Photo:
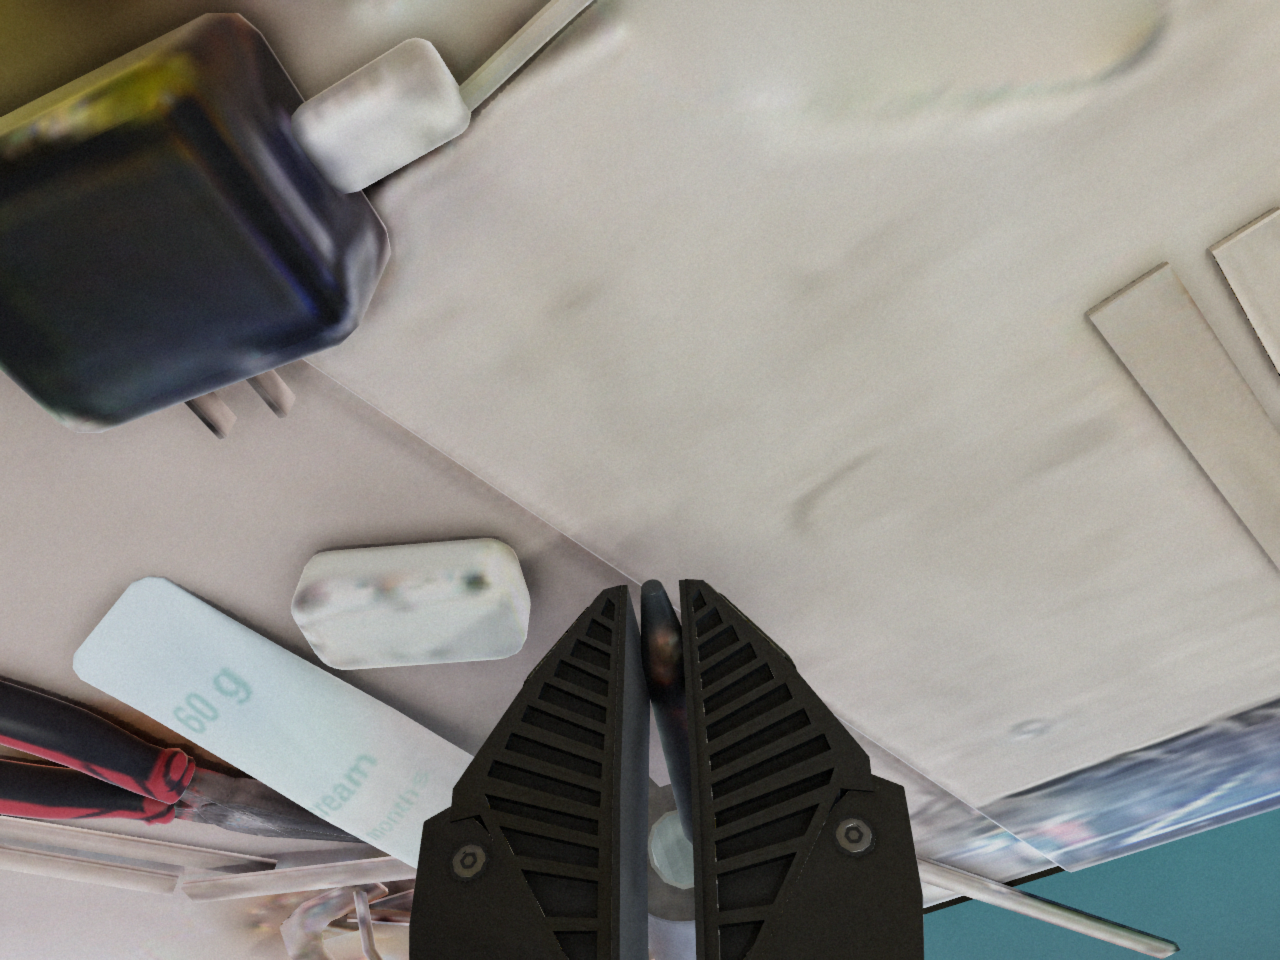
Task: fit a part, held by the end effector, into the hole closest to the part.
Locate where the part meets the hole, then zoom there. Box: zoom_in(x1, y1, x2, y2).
zoom_in(590, 710, 830, 950)
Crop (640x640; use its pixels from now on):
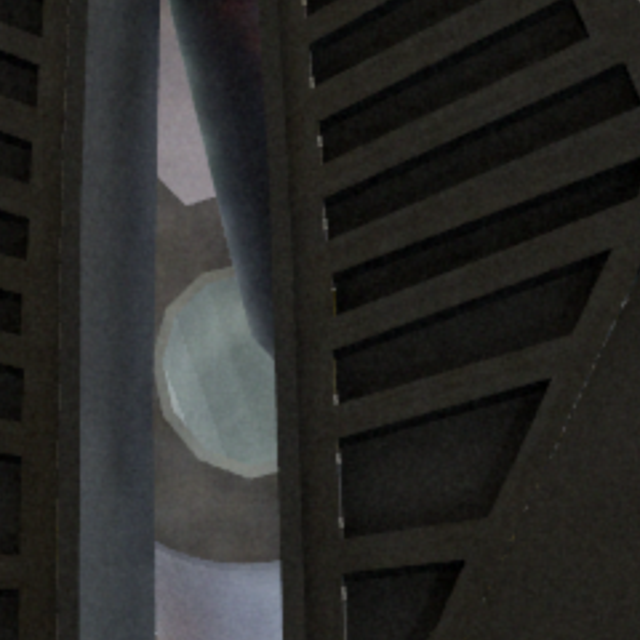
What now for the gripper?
Swing the part's tail end 5° towards the camera, pivoting on its leading end. Shift the part 6 mm left. Then guide it straight in.
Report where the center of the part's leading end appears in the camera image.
[305, 316]
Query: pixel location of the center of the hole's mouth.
[249, 366]
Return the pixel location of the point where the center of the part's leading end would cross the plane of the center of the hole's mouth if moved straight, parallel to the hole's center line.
[309, 328]
